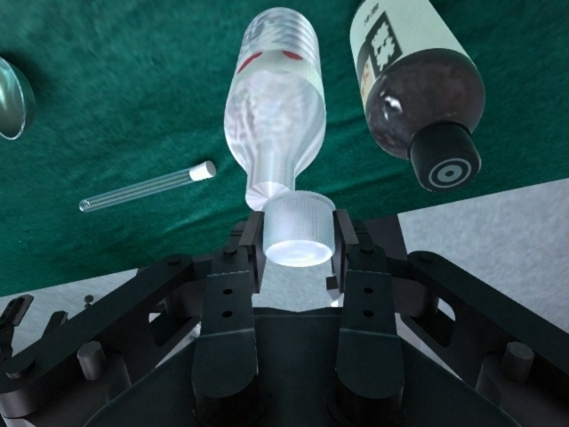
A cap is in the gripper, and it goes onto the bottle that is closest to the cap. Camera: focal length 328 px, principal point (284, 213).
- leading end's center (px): (298, 211)
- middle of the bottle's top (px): (269, 199)
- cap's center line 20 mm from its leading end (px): (298, 250)
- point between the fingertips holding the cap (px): (298, 234)
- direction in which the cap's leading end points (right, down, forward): [0.02, -0.86, 0.51]
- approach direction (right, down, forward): [0.02, -0.77, 0.64]
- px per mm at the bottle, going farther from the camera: 1.3
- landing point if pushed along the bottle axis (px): (298, 184)
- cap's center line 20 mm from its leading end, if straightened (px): (298, 246)

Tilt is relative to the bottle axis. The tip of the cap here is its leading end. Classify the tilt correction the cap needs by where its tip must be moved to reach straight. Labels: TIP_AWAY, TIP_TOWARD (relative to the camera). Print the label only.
TIP_AWAY

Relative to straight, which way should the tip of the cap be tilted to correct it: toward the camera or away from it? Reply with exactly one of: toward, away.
away

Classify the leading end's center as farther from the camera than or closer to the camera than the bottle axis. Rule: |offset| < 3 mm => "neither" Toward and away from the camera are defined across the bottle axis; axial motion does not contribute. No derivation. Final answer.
closer
